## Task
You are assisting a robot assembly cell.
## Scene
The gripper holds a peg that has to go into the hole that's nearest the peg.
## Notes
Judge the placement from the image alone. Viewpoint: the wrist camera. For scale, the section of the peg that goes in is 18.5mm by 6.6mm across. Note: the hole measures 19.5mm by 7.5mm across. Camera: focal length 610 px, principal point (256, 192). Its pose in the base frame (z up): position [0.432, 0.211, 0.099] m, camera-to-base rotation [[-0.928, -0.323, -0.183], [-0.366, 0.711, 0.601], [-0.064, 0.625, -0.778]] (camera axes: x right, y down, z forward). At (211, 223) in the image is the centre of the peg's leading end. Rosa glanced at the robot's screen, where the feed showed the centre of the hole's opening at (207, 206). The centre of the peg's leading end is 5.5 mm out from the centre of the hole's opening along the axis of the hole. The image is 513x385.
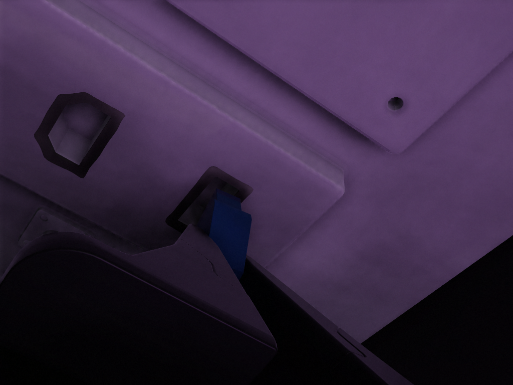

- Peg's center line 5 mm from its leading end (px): (212, 233)
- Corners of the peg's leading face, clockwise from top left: (216, 188), (240, 198), (207, 256), (184, 247)
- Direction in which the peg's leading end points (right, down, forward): [-0.09, -0.44, 0.89]
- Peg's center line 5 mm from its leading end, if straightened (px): (209, 236)
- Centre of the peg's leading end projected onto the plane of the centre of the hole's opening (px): (214, 209)
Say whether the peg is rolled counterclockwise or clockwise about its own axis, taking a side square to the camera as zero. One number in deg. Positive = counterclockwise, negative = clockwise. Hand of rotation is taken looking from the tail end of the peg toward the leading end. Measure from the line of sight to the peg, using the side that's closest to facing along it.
-28
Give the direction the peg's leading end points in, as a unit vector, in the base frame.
[0.06, 0.26, -0.96]
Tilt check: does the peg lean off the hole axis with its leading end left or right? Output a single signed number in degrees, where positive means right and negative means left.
-6
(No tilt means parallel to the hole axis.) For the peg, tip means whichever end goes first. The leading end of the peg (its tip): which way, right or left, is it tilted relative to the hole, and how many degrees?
Left, 6°
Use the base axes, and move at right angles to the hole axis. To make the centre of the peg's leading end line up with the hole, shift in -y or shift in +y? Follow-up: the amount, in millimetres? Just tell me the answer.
0.0 mm
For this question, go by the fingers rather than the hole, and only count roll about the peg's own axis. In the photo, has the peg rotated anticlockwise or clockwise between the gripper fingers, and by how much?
It has rotated 8° anticlockwise between the fingers.
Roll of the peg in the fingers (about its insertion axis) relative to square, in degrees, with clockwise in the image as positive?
-8°
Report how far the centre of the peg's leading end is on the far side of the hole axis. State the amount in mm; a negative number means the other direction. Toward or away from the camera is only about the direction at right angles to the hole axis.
+0.4
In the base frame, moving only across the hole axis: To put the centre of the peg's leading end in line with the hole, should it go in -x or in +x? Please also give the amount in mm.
+x, 2.0 mm
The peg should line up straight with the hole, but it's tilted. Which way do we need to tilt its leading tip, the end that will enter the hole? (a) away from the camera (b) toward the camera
b
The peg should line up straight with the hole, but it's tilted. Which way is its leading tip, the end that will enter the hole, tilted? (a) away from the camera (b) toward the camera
a
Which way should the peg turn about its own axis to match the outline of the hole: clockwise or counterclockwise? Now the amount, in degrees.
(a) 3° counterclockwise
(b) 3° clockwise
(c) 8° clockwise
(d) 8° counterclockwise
c
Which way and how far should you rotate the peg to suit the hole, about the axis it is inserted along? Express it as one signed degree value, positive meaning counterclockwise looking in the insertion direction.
-8°
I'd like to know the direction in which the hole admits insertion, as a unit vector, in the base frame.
[0.00, 0.00, -1.00]
